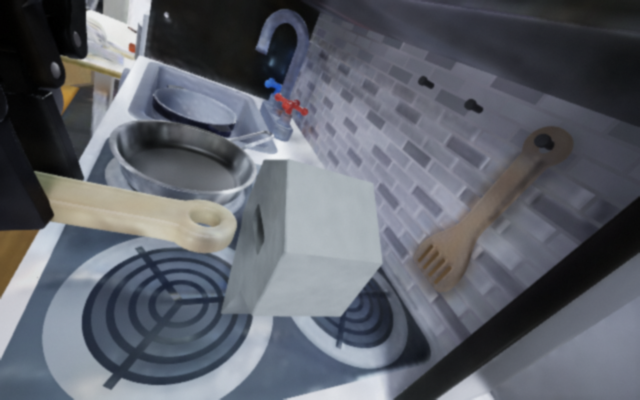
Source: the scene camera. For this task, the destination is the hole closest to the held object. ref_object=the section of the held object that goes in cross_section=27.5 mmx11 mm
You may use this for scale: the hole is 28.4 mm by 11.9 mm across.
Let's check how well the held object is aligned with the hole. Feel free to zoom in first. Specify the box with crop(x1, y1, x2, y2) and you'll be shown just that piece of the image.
crop(0, 70, 300, 370)
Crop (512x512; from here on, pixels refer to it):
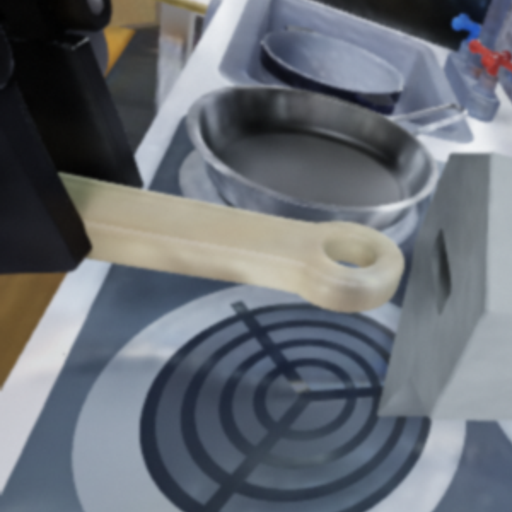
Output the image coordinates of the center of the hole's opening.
[440, 269]
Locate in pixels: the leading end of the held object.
[401, 274]
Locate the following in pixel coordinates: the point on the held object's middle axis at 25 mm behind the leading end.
[301, 257]
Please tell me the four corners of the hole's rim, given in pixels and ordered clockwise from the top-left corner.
[441, 224], [452, 289], [438, 319], [430, 253]
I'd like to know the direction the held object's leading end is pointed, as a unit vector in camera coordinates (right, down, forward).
[0.89, 0.22, 0.40]
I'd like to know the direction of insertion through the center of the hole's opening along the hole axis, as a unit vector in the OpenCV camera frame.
[0.87, 0.20, 0.46]
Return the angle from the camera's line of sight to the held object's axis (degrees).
82
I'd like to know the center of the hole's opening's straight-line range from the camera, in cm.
14.3 cm
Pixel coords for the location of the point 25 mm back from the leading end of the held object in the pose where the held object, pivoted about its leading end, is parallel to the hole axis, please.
[300, 260]
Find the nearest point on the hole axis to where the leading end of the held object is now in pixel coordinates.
[400, 263]
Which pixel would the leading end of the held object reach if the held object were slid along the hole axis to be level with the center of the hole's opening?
[442, 280]
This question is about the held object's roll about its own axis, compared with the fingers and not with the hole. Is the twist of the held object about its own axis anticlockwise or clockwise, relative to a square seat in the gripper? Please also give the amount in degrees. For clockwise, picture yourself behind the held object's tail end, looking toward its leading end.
6 deg anticlockwise
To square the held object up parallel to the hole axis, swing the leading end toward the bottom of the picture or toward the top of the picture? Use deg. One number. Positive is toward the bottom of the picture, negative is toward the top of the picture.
-1
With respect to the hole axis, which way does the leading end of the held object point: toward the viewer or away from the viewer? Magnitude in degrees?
4 deg toward
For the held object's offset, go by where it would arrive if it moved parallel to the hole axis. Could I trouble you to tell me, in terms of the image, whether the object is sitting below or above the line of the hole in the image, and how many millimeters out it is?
Below, 3 mm
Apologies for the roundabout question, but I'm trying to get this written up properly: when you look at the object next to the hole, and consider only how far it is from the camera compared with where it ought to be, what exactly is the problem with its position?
It's too close to the camera
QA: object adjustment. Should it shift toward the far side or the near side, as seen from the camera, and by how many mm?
Far side, 4 mm
